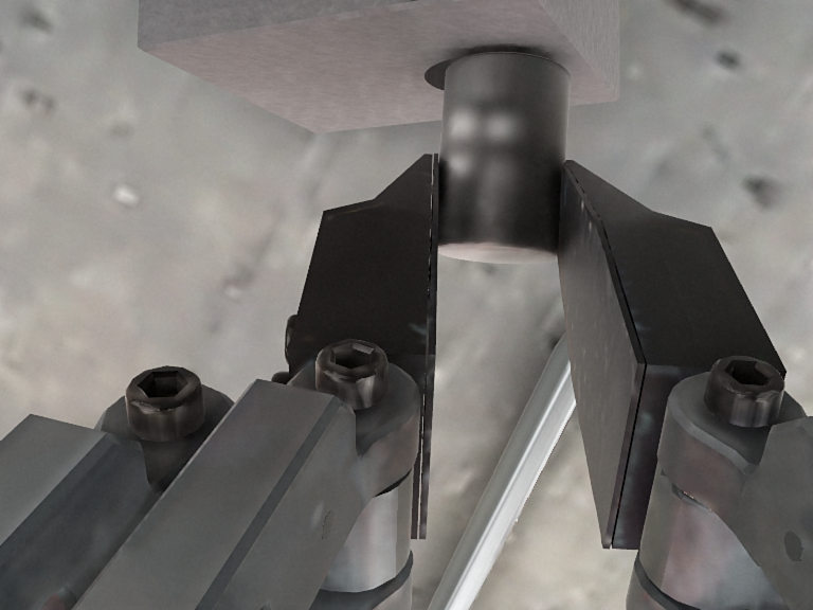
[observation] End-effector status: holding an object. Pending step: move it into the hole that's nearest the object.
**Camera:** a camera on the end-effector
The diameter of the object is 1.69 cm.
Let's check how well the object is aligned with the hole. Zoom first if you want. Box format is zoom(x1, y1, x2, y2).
zoom(280, 0, 670, 390)
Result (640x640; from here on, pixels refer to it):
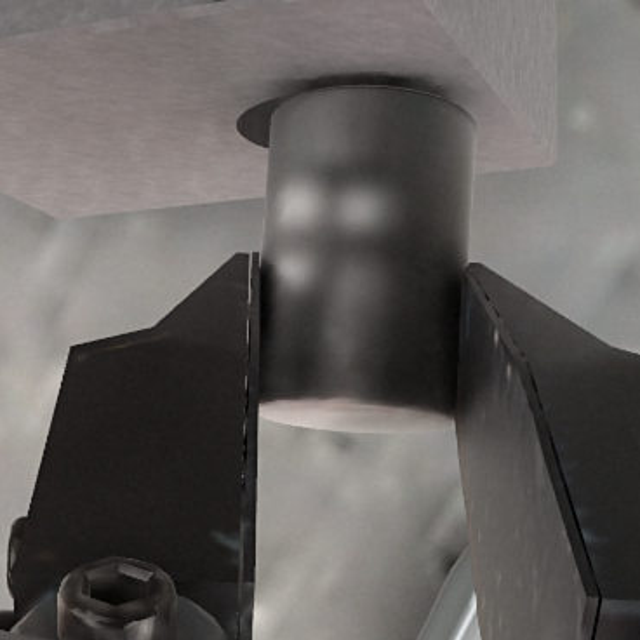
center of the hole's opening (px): (344, 125)
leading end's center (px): (373, 118)
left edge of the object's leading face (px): (271, 114)
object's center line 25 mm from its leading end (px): (353, 417)
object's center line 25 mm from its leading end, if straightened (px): (372, 418)
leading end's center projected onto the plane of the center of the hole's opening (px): (374, 104)
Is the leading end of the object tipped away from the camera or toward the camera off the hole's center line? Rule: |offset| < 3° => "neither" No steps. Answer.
neither
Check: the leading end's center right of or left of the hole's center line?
right
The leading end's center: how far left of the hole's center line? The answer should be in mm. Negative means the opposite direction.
-2.5
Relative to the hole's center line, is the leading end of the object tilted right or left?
right
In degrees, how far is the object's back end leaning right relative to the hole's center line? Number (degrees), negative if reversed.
-4
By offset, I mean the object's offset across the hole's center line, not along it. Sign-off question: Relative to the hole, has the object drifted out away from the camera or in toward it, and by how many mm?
In toward the camera, 5.6 mm
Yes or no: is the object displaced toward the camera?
Yes
